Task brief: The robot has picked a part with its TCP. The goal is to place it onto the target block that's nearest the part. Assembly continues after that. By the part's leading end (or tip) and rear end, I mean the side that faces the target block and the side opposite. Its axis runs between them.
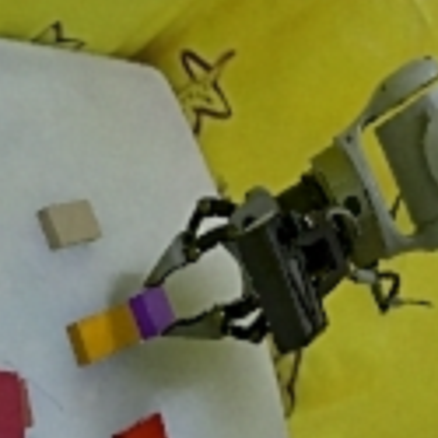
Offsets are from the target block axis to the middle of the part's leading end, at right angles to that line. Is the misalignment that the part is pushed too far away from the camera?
Yes
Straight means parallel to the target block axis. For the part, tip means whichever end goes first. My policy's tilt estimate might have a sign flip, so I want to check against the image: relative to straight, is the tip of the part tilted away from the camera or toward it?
The tip is tilted toward the camera.
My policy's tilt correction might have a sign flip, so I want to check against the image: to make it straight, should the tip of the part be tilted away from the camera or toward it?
The tip should be tilted away from the camera.
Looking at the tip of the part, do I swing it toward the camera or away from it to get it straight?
Away
